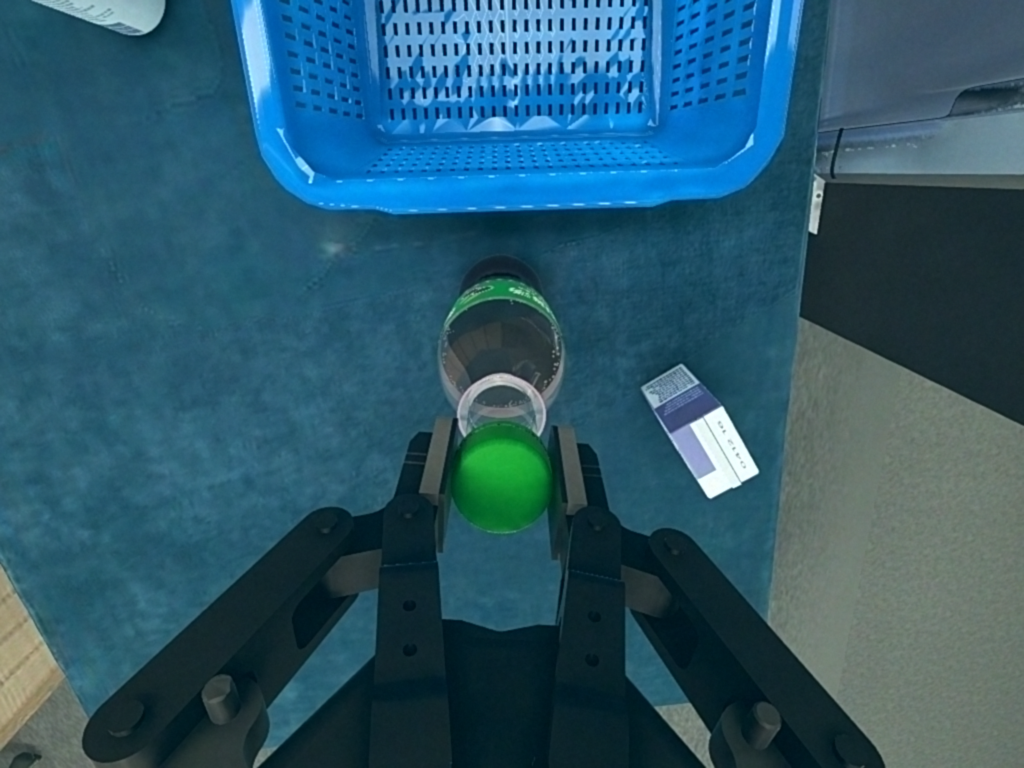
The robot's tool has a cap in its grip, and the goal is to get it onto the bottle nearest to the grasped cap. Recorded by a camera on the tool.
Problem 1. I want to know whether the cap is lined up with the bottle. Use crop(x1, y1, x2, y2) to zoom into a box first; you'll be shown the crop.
crop(420, 390, 580, 550)
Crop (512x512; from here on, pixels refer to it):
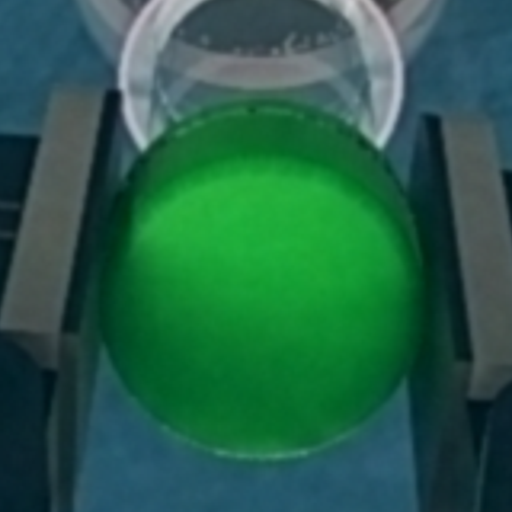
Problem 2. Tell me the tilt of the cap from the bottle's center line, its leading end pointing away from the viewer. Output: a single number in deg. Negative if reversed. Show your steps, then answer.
Leading end at (261, 244)
10 mm back along its center line: (262, 285)
If it were straight, that would be at (262, 299)
The difference has a component of 13.8 px toward the viewer
At about 9.18 px/mm, that's 13.8 / 9.18 = 1.5 mm
Its rear end leans asin(1.5 / 10) = 9° that way, so its leading end points away from the viewer
=> 9
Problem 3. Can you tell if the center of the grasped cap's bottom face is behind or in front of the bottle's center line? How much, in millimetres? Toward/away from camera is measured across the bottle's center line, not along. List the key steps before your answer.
Leading end at (261, 244), bottle at (261, 152)
Gap along the axis ≈ 16.3 mm
Pushed straight on, it lands at (261, 167)
Its miss has a component of 15.1 px away from the viewer
Scale that way ≈ 8.24 px/mm
Offset = 15.1 / 8.24 = 1.8 mm
=> behind, 1.8 mm
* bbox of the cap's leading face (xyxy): [107, 97, 415, 386]
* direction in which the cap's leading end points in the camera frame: [-0.02, -0.23, 0.97]
